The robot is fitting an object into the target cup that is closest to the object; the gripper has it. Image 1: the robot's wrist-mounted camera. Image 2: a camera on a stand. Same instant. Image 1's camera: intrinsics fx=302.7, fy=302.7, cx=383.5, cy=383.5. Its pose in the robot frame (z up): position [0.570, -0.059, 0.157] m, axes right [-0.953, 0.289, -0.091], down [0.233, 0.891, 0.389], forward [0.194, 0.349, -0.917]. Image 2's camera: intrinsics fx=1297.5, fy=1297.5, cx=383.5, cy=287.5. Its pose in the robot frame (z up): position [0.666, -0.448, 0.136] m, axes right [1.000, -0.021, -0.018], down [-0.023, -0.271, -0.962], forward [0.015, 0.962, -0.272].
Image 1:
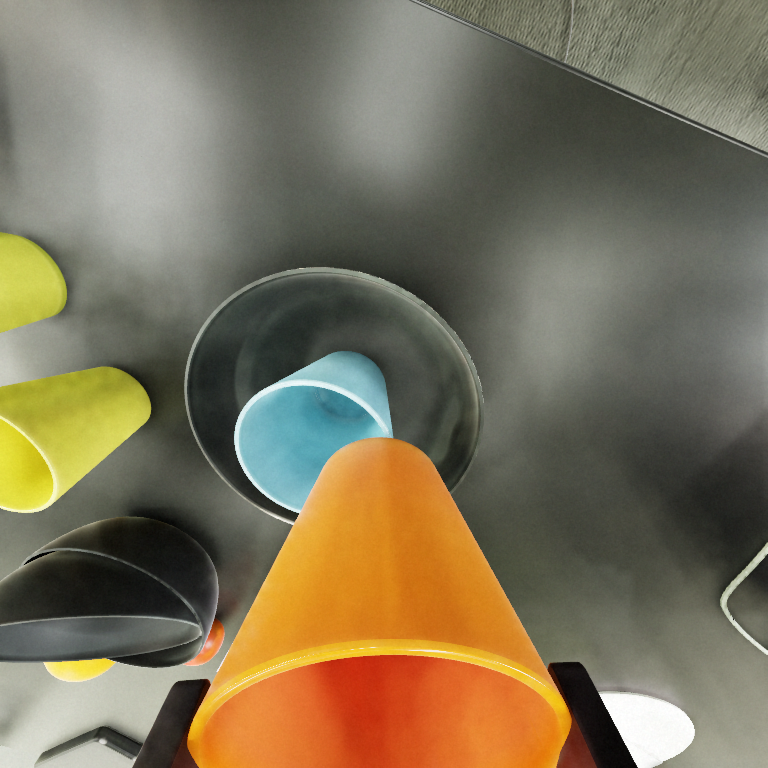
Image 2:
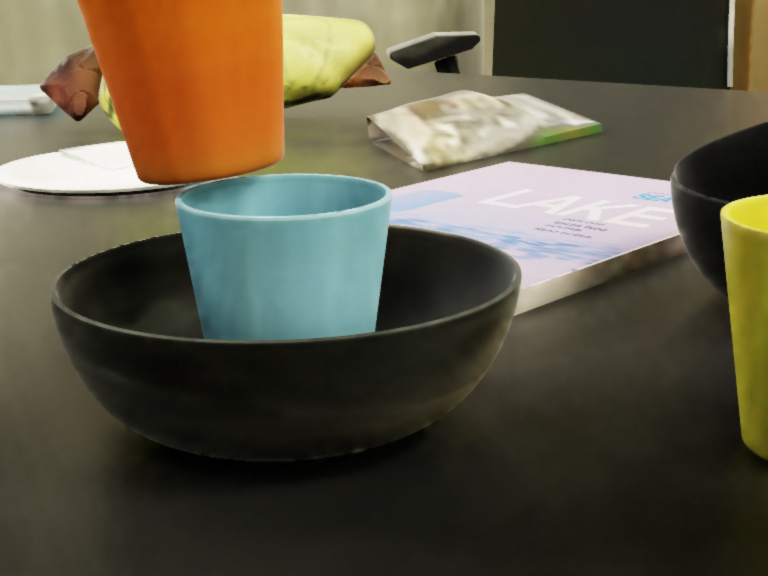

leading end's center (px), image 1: (379, 486)
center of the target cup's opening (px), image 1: (313, 456)
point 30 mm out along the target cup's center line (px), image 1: (290, 503)
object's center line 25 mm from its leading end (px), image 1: (379, 530)
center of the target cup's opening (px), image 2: (284, 193)
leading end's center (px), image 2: (212, 169)
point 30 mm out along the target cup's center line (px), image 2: (281, 110)
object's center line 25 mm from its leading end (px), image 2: (200, 102)
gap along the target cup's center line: 5.9 mm
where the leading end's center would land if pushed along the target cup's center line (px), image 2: (213, 184)
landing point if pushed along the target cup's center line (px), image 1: (380, 477)
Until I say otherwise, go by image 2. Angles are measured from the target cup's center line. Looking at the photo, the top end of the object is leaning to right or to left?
left
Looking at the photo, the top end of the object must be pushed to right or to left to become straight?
right
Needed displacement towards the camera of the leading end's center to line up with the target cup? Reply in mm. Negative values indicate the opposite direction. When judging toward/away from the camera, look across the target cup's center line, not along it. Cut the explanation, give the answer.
21.4
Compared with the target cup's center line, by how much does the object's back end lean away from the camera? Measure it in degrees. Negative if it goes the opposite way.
1
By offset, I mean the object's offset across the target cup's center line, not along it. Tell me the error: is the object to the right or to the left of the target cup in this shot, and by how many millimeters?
To the left, 25.8 millimeters
